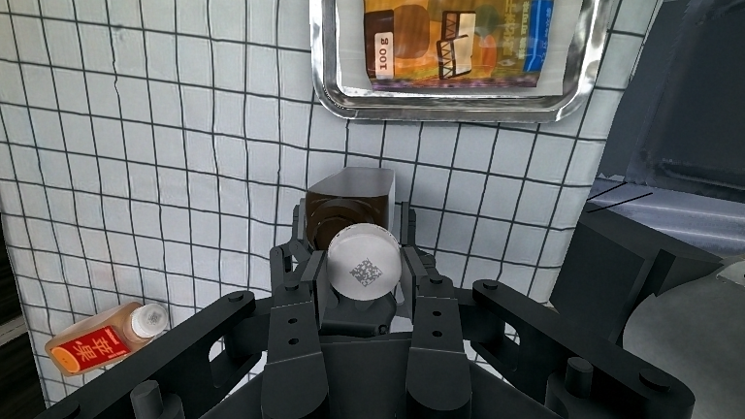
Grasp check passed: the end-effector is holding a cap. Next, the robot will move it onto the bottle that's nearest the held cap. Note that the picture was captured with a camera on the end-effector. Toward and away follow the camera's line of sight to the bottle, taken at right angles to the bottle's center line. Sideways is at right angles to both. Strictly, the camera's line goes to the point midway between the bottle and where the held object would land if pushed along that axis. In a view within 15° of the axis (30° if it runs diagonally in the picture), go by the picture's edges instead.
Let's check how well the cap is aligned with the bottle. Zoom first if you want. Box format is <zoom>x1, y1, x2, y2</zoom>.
<zoom>240, 110, 470, 340</zoom>
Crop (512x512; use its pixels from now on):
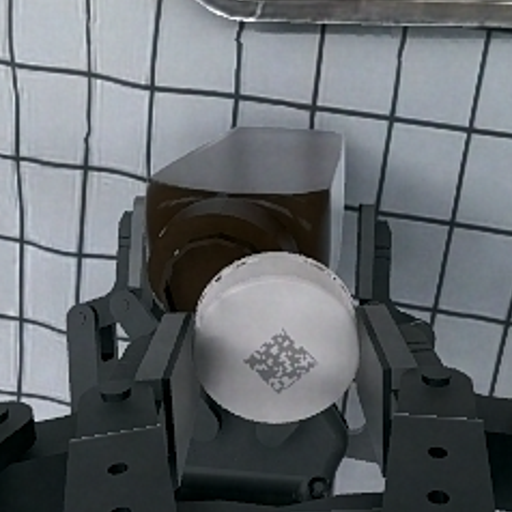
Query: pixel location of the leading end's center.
[276, 325]
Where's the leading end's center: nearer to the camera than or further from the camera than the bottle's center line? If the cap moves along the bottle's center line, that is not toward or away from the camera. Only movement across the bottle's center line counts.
Nearer
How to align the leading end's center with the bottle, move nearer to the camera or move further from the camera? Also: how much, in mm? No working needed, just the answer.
10.2 mm further
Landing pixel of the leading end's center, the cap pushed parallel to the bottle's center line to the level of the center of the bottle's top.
[287, 288]
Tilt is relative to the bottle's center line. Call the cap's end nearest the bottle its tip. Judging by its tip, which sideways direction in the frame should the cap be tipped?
Right
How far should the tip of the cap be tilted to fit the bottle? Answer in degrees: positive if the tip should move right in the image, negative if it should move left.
+9.1°
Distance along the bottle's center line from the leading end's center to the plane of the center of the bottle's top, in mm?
23.7 mm
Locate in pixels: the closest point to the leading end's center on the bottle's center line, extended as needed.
[196, 332]
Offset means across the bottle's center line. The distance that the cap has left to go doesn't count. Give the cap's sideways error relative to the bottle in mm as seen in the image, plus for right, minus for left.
+17.1 mm
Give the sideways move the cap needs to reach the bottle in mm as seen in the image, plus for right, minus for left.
-17.1 mm
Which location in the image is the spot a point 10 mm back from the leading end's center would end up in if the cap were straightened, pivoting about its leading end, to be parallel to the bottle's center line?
[270, 344]
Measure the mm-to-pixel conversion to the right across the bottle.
3.6
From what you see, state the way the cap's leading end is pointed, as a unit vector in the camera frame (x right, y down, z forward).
[-0.04, -0.35, 0.94]
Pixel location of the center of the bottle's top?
[217, 295]
